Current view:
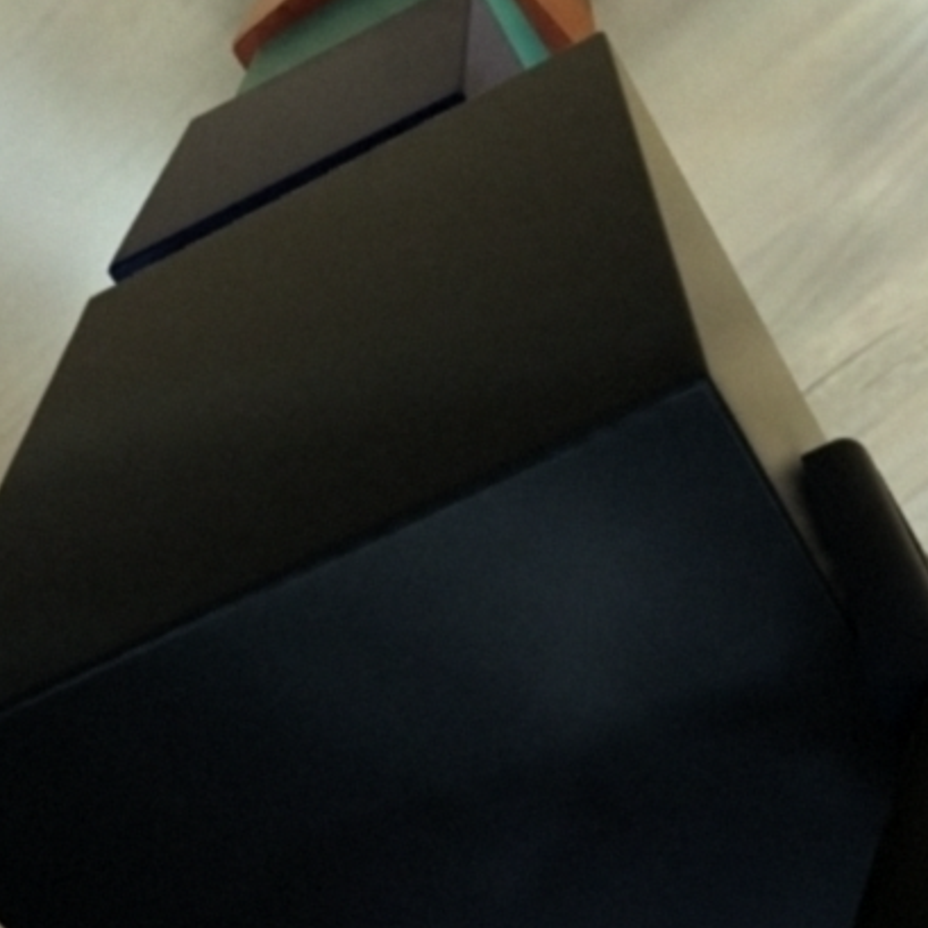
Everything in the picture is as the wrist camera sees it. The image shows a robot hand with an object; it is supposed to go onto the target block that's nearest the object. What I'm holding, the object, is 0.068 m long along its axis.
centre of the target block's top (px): (381, 346)
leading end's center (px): (479, 389)
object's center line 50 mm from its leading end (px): (492, 711)
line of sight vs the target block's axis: 31°
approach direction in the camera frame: [0.02, -0.36, 0.93]
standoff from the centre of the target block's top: 9 mm
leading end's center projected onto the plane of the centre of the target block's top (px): (481, 351)
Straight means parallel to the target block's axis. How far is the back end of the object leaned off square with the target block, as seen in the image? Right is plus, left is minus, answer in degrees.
2°
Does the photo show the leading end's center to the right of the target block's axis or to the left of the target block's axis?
right
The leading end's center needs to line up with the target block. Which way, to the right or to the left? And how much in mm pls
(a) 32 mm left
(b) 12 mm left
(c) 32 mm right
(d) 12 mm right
b
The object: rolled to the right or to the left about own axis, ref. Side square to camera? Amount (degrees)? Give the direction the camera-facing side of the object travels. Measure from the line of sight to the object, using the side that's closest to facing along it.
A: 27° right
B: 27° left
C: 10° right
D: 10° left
B
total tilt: 2°
